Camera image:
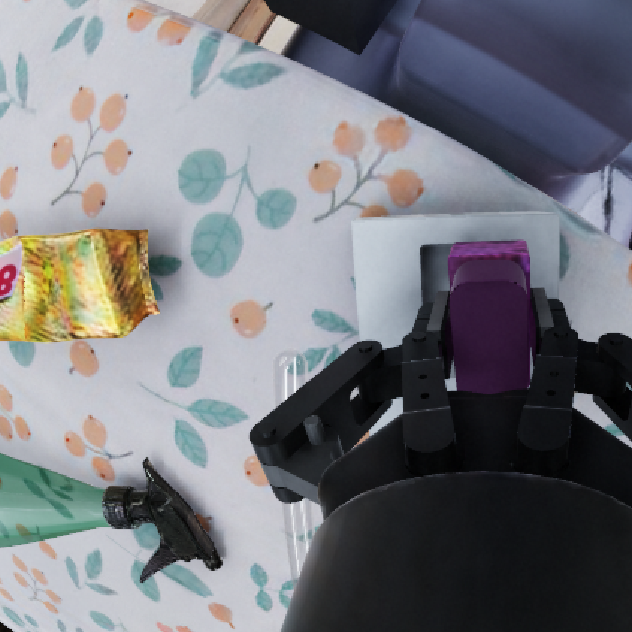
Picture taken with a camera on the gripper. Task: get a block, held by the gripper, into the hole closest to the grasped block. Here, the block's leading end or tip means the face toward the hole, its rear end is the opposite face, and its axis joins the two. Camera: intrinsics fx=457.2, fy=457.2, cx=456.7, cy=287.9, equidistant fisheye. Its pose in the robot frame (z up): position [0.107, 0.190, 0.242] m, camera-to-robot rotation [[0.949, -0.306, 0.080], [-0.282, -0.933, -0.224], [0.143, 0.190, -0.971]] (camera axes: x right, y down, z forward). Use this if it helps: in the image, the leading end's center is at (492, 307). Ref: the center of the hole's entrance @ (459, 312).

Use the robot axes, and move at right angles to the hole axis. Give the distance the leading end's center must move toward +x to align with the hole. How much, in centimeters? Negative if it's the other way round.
-1.42
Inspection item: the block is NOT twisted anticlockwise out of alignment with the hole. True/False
False
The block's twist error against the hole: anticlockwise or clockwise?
The twist error is anticlockwise.
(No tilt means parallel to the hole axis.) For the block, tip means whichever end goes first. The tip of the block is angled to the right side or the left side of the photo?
It is angled to the right side.
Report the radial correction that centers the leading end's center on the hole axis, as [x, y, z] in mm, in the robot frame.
[-14.2, -0.3, 0.0]
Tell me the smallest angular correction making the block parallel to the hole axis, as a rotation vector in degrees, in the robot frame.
[-8, 16, 0]
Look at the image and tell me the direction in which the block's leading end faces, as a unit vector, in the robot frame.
[0.27, 0.14, -0.95]
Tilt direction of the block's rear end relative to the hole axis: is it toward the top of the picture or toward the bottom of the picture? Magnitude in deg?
Down, 12°
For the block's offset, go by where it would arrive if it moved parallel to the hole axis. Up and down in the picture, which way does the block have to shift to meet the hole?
Down
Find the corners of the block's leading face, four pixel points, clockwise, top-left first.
(451, 242), (527, 239), (528, 366), (461, 367)
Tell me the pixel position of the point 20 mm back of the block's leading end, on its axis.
(491, 328)
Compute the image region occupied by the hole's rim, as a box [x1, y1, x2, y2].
[419, 241, 496, 380]
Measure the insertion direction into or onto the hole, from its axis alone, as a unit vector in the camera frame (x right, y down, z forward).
[-0.14, -0.19, 0.97]
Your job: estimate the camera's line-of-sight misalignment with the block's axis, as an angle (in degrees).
26°
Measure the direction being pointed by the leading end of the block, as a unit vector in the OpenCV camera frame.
[0.08, -0.39, 0.92]
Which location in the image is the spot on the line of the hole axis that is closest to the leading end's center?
(463, 318)
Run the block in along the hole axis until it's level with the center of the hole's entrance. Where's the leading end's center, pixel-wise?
(487, 302)
